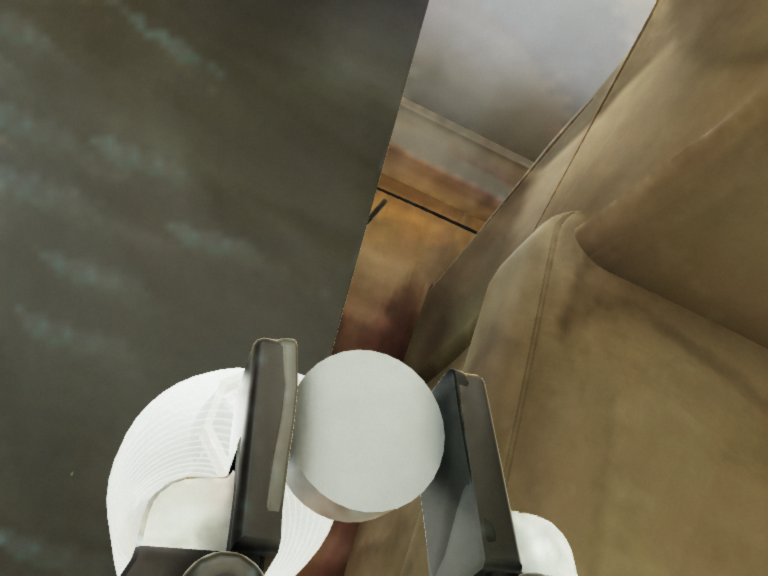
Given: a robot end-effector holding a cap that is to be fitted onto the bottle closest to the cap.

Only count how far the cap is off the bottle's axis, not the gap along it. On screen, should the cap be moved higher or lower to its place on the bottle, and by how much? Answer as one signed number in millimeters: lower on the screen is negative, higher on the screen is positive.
+3.5 mm
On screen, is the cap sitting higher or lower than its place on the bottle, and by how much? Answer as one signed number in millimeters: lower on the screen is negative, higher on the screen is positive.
-3.5 mm
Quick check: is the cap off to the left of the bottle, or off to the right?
It's off to the right.
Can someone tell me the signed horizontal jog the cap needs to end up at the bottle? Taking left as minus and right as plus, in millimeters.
-15.7 mm
